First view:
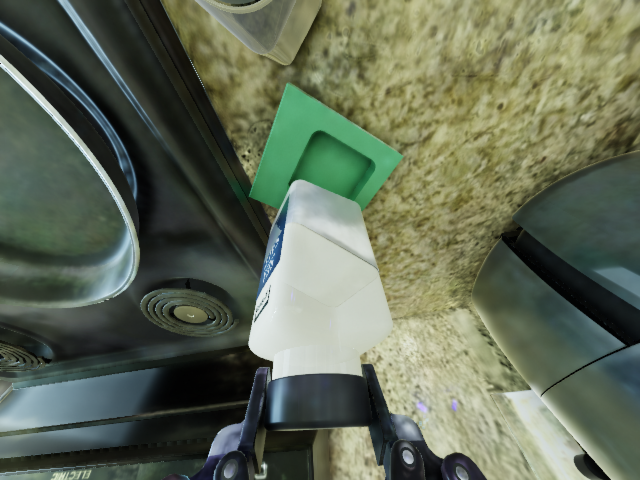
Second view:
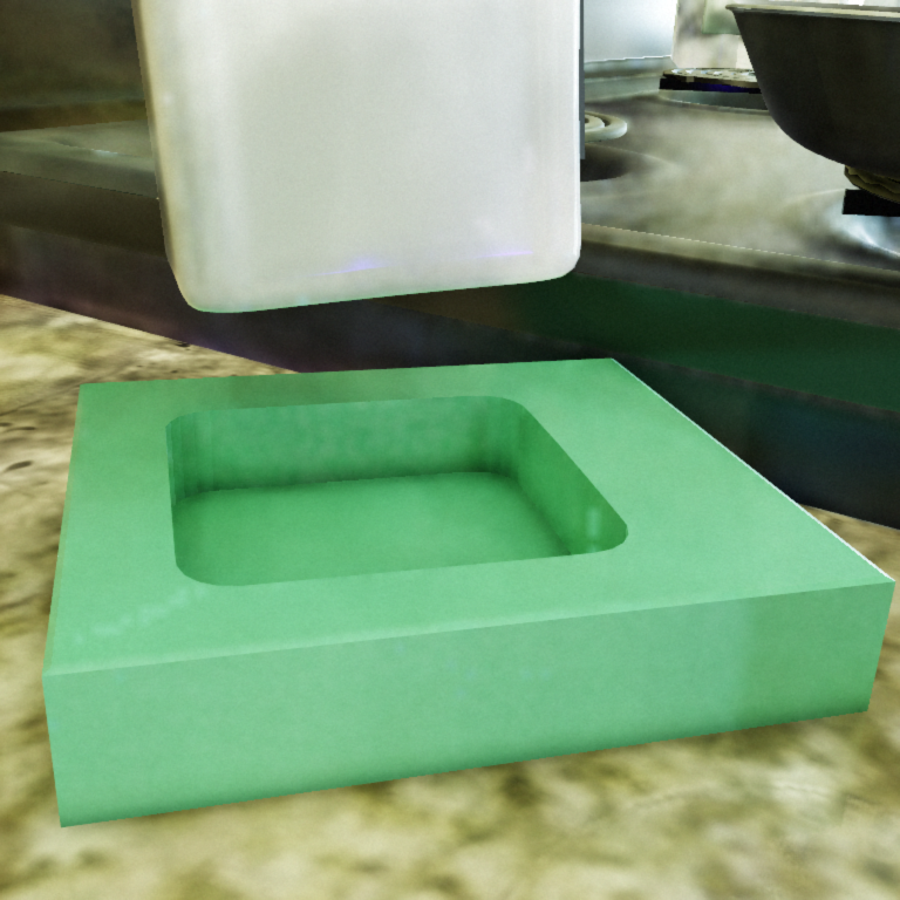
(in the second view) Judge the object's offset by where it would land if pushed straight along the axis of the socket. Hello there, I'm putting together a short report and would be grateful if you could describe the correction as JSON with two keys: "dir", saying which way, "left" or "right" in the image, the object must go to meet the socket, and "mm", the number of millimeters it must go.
{"dir": "right", "mm": 4}

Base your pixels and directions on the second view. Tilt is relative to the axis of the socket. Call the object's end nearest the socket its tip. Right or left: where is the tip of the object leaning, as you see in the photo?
right

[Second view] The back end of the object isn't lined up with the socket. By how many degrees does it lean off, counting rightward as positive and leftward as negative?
-5°

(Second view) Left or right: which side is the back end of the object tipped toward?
Left

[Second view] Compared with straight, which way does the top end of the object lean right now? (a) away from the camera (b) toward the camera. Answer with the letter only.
a

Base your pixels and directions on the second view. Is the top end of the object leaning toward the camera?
No

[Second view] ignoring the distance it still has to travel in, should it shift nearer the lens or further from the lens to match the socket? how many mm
nearer the lens, 35 mm
